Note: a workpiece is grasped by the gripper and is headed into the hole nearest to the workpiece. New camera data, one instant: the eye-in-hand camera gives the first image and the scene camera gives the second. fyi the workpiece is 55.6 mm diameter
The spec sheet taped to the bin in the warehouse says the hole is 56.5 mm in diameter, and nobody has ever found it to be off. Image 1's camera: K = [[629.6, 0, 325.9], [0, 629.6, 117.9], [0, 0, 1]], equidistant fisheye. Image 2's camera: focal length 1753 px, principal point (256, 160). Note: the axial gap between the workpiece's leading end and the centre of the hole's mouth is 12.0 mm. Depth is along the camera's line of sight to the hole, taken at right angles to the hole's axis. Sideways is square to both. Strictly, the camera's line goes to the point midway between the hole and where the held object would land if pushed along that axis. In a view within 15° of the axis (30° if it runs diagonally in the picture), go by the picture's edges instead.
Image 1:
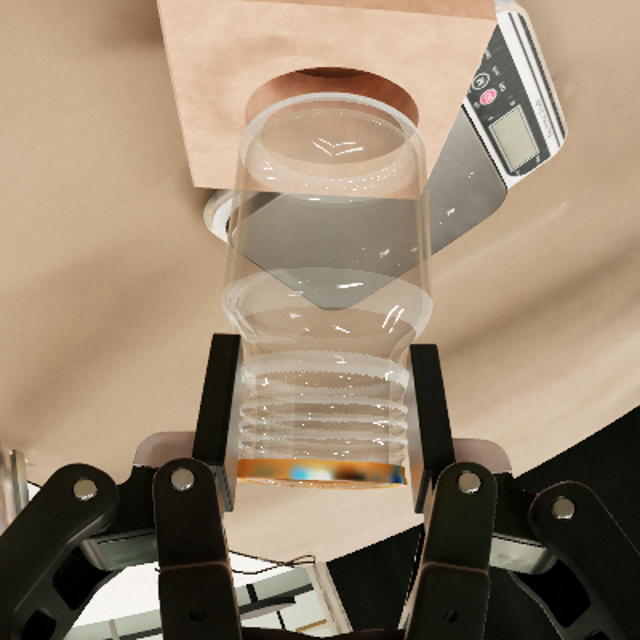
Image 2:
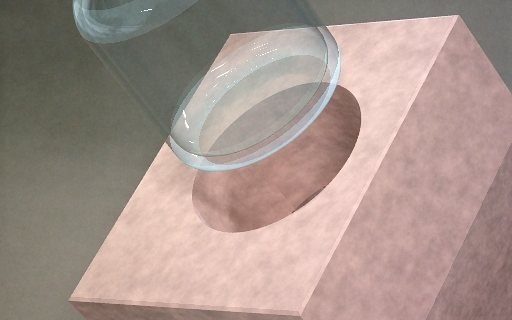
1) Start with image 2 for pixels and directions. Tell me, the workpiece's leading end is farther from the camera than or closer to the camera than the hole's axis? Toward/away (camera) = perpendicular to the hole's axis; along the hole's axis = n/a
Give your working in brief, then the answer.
Image 2: leading end at (263, 108), hole at (275, 155)
Image 1: leading end at (333, 141), hole at (331, 121)
Let g be the gap along the axis, d the offset away from image 2's camera, and s the offset to the right in image 2
s ≈ 5.8 mm
In image 2 it looks 12.3 mm out along the axis: 0.83 g + 0.56 d = 12.3
In image 1 it looks 6.2 mm out along the axis: 0.84 g - 0.36 d - 0.42 s = 6.2
Solving: g = 12.0 mm, d = 4.1 mm
Final answer: Farther
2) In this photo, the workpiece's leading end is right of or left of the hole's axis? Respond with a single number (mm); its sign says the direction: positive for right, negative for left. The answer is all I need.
5.8
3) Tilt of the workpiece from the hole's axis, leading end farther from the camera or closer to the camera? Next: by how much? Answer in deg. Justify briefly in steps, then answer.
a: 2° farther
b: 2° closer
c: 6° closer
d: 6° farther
If it were straight, the workpiece would be seen about 58° from end-on
It's seen about 60° from end-on
Its rear end leans 60 - 58 = 2° farther from the camera, so its leading end points closer to the camera
Final answer: b
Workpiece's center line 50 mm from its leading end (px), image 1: (326, 297)
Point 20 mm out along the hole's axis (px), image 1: (330, 175)
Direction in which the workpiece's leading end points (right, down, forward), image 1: [0.04, -0.80, 0.59]
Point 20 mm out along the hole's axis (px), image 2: (237, 108)
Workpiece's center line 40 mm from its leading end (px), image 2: (188, 6)
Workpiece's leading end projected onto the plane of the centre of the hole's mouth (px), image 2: (285, 136)
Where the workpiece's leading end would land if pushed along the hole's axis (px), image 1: (333, 108)
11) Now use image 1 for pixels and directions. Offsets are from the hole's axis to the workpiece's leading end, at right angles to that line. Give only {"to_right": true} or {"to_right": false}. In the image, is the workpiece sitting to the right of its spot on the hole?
{"to_right": true}
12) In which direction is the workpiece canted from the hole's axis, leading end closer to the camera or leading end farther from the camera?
Farther
